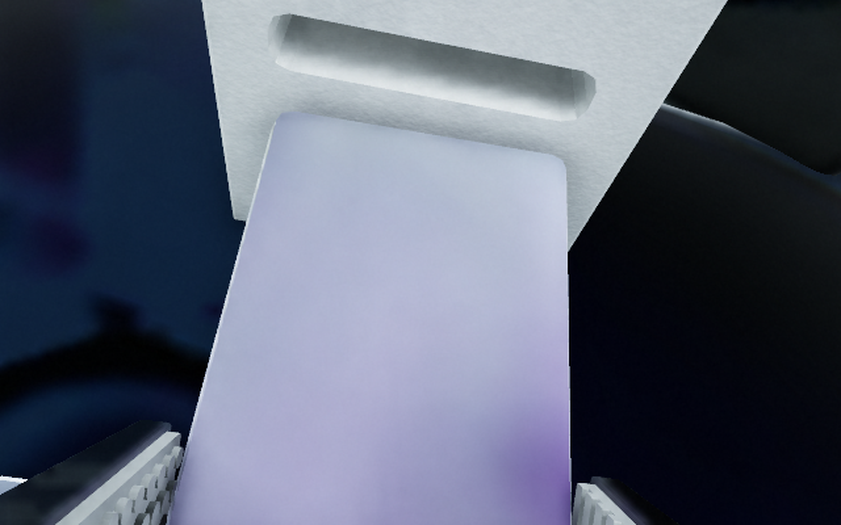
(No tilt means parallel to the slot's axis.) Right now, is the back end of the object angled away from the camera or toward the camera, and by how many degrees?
Away from the camera, 8 degrees

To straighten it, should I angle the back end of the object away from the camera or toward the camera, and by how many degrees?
Toward the camera, 8 degrees

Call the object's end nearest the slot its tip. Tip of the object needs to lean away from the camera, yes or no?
Yes

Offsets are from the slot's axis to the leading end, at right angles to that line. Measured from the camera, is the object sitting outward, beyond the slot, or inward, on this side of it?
Outward

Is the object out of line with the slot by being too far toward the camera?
No
